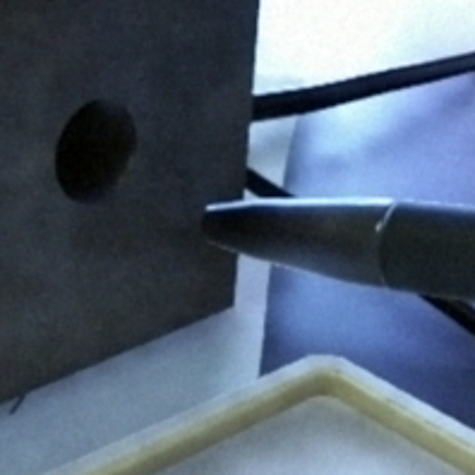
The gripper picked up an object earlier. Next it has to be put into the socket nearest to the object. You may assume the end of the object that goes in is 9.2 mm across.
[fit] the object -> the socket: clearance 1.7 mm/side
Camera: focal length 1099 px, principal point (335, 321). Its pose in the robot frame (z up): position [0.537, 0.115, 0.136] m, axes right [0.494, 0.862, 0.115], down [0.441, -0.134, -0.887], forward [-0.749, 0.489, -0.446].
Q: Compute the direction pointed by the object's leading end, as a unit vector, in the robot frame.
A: [-0.81, -0.55, -0.17]
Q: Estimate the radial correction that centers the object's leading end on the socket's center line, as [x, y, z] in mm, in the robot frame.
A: [-0.4, 0.9, 2.4]
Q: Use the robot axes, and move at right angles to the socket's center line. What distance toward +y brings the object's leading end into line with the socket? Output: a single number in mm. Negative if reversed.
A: 0.9
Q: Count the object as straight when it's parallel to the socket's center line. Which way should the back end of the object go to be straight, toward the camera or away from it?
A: Toward the camera, by 5°.
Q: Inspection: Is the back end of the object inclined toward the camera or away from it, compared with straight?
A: The back end is inclined 5° away from the camera.
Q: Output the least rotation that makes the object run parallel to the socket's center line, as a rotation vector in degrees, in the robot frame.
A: [-4, 9, -11]
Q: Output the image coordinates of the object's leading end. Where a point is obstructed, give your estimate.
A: (211, 224)
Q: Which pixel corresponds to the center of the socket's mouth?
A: (97, 152)
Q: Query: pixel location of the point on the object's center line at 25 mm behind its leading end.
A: (427, 249)
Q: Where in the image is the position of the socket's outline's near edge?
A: (59, 136)
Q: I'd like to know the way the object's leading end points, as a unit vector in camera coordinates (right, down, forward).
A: [-0.90, -0.14, 0.41]
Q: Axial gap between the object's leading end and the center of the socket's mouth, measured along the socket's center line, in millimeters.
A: 19.0 mm
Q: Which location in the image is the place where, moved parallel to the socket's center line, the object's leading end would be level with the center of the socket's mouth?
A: (90, 173)
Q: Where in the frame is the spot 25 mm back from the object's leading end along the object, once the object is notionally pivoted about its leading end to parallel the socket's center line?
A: (401, 303)
